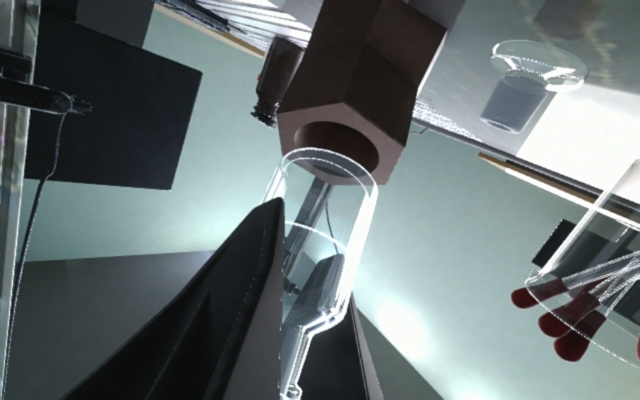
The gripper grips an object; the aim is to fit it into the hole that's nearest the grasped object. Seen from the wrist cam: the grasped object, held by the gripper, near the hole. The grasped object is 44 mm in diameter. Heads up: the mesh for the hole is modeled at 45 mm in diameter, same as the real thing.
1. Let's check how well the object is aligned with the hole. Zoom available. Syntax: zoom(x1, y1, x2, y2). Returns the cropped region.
zoom(130, 0, 480, 350)
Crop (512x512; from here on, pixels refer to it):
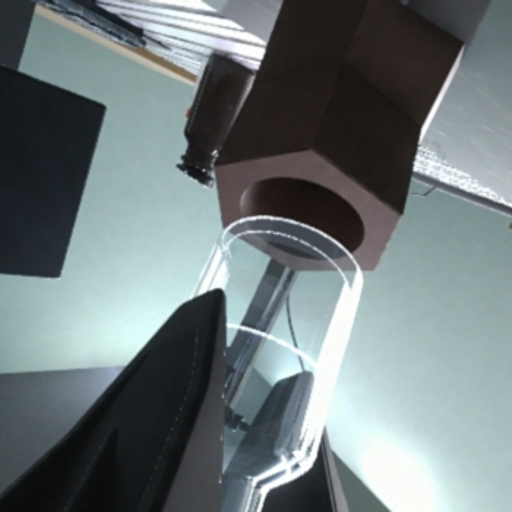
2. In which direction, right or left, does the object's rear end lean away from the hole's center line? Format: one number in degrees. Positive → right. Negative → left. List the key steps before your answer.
Leading end at (291, 260)
50 mm back along its center line: (230, 425)
If it were straight, that would be at (234, 426)
The difference has a component of 4.2 px left
At about 4.04 px/mm, that's 4.2 / 4.04 = 1.0 mm
Its rear end leans asin(1.0 / 50) = 1° that way, so its leading end points right
Final answer: -1
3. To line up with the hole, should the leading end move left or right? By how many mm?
left, 1.0 mm
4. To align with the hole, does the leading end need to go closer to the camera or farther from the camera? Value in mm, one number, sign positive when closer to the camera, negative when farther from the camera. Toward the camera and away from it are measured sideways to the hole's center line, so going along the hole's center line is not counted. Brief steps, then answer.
Leading end at (291, 260), hole at (300, 223)
Gap along the axis ≈ 23.9 mm
Pushed straight in, it lands at (312, 198)
Its miss has a component of 26.9 px closer to the camera
Scale that way ≈ 1.8 px/mm
Offset = 26.9 / 1.8 = 14.9 mm
Final answer: -14.9
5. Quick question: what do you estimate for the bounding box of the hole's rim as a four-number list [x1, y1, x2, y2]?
[240, 177, 364, 259]
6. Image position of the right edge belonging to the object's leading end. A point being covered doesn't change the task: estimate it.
(358, 284)
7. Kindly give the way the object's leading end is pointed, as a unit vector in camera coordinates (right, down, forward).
[0.31, -0.85, 0.42]
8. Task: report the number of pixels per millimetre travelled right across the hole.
2.8
